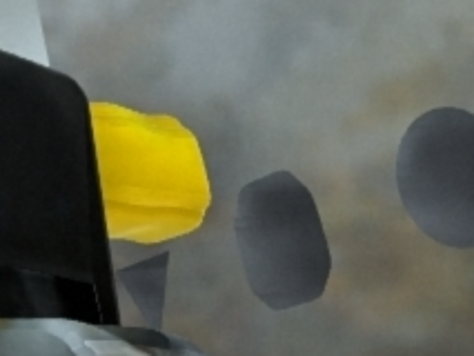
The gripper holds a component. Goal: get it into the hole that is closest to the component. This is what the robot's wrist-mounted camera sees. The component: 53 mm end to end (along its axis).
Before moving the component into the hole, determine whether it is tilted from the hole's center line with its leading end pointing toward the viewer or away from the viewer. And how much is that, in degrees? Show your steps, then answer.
If it were straight, the component would be seen about 49° from end-on
It's seen about 35° from end-on
Its back end leans 49 - 35 = 14° toward the viewer, so its leading end points away from the viewer
Final answer: away, 14°
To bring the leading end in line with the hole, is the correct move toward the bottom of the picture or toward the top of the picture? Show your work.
Leading end at (169, 180), hole at (279, 239)
Gap along the axis ≈ 17.5 mm
Pushed straight in, it lands at (276, 177)
Its miss has a component of 62.2 px toward the top of the picture
Scale that way ≈ 8.4 px/mm
Offset = 62.2 / 8.4 = 7.4 mm
Final answer: down
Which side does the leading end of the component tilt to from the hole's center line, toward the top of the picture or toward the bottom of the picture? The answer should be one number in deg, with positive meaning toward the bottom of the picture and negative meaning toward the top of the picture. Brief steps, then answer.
Leading end at (169, 180)
10 mm back along its center line: (117, 173)
If it were straight, that would be at (101, 182)
The difference has a component of 7.5 px toward the top of the picture
At about 9.19 px/mm, that's 7.5 / 9.19 = 0.8 mm
Its back end leans asin(0.8 / 10) = 5° that way, so its leading end points toward the bottom of the picture
Final answer: +5
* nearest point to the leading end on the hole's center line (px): (171, 246)
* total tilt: 15°
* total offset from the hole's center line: 7.4 mm
